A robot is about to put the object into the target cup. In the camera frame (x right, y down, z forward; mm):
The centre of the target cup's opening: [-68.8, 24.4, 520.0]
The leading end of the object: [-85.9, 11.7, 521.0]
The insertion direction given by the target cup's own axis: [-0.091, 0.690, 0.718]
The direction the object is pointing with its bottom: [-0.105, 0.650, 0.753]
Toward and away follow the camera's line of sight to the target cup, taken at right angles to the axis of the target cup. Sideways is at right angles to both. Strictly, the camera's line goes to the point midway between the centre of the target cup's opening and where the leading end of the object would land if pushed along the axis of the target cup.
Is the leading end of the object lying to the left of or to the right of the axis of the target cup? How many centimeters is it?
left, 1.65 cm

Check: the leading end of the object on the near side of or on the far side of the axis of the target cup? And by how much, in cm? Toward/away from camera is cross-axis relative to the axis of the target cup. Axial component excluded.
far side, 1.20 cm

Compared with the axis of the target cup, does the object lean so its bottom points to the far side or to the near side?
far side

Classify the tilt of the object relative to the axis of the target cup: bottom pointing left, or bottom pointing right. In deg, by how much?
0 degrees
